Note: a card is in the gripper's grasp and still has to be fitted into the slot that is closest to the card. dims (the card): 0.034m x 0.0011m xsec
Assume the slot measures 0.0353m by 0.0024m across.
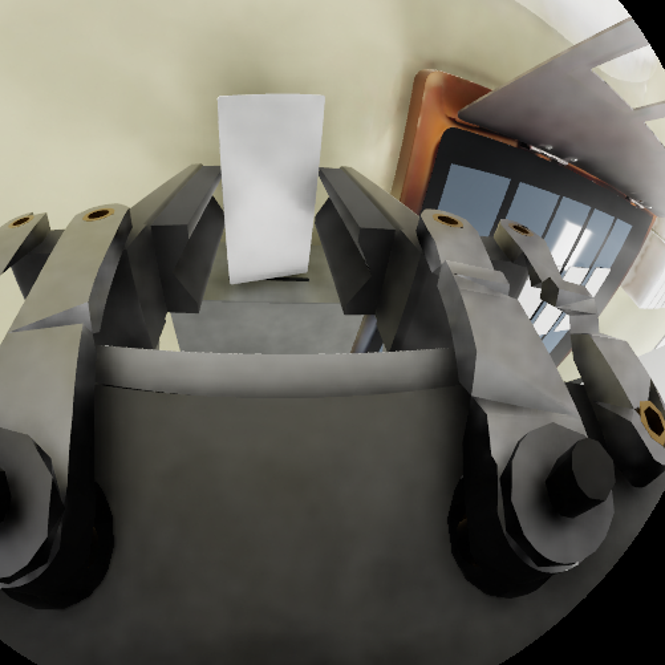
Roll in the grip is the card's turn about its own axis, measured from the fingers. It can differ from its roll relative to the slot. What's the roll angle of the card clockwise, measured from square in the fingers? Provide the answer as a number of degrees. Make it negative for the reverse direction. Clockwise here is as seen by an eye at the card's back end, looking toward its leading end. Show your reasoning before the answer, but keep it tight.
Across its leading end, its midline runs from [230, 283] to [306, 271]
Square in the fingers, that would run from [229, 277] to [308, 278]
So it's rolled about 14° counterclockwise
Final answer: -14
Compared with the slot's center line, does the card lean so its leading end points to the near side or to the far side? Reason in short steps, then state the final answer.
If it were straight, the card would be seen about 51° from end-on
It's seen about 49° from end-on
Its back end leans 51 - 49 = 2° to the near side, so its leading end points to the far side
Final answer: far side
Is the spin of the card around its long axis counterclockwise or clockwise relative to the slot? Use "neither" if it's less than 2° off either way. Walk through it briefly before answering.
Across its leading end, its midline runs from [230, 283] to [306, 271]
Matched to the slot, that would run from [229, 277] to [308, 277]
So it's rolled about 14° counterclockwise
Final answer: counterclockwise
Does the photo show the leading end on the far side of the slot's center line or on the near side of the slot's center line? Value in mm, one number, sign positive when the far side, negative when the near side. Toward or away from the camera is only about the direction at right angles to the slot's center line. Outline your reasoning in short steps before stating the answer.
Leading end at [269, 277], slot at [269, 278]
Gap along the axis ≈ 1.9 mm
Pushed straight in, it lands at [269, 281]
Its miss has a component of 2.2 px to the near side
Scale that way ≈ 1.47 px/mm
Offset = 2.2 / 1.47 = 1.5 mm
Final answer: -1.5
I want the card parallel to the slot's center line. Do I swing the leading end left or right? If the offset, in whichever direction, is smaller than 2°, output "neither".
neither
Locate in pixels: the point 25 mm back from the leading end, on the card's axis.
[270, 227]
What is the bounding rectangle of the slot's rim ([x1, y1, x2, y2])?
[228, 275, 309, 281]
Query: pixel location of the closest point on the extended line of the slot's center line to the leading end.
[269, 275]
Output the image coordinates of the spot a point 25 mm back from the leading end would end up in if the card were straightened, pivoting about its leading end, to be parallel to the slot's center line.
[272, 226]
